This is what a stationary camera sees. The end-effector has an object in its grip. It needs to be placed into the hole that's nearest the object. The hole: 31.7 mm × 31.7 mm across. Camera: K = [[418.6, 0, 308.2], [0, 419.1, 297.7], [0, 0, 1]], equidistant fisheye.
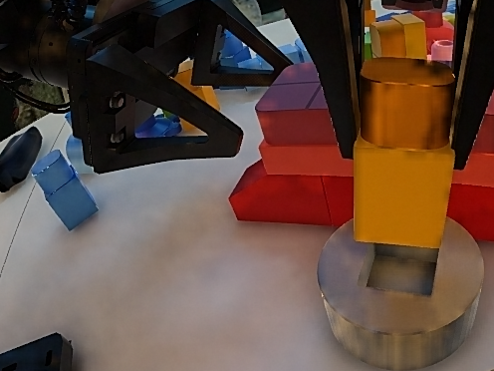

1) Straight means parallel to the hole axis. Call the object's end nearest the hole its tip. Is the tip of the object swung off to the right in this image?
No.
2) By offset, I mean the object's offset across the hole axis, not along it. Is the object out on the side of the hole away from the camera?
No
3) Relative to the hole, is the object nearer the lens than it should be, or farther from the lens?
Nearer
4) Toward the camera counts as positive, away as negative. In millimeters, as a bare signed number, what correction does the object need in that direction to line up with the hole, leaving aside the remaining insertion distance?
-2.3
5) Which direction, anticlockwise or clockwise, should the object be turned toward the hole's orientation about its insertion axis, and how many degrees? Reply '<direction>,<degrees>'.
clockwise,7.8
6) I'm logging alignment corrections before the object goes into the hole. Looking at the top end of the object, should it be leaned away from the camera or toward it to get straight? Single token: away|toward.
toward
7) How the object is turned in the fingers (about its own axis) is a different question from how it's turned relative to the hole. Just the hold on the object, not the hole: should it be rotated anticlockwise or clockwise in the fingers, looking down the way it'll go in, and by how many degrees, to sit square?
Clockwise, 1.7°
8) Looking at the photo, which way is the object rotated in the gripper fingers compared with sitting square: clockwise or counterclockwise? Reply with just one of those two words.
counterclockwise
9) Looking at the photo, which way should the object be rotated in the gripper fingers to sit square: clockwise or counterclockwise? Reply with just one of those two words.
clockwise
